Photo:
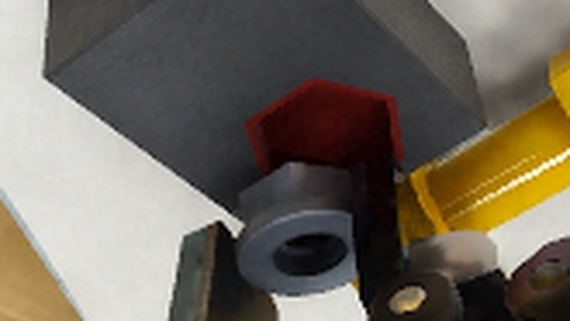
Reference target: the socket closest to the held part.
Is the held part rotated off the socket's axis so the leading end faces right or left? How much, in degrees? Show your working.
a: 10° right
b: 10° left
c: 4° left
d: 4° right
Leading end at (298, 199)
10 mm back along its center line: (308, 247)
If it were straight, that would be at (303, 244)
The difference has a component of 4.5 px right
At about 6.14 px/mm, that's 4.5 / 6.14 = 0.7 mm
Its tail end leans asin(0.7 / 10) = 4° that way, so its leading end points left
So: c

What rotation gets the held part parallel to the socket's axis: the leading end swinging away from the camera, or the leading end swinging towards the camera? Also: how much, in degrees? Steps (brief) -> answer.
If it were straight, the held part would be seen about 48° from end-on
It's seen about 53° from end-on
Its tail end leans 53 - 48 = 5° away from the camera, so its leading end points towards the camera
So: 5° away

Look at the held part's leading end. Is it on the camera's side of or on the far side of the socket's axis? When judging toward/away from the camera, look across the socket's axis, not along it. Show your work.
Leading end at (298, 199), socket at (326, 140)
Gap along the axis ≈ 4.0 mm
Pushed straight in, it lands at (296, 181)
Its miss has a component of 37.2 px away from the camera
Scale that way ≈ 4.17 px/mm
Offset = 37.2 / 4.17 = 8.9 mm
So: Far side

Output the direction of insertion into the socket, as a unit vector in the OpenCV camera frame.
[-0.08, -0.76, 0.65]

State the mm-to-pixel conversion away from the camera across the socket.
4.3

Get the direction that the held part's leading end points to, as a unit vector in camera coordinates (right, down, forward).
[-0.16, -0.80, 0.57]

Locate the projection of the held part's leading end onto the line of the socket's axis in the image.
(328, 158)
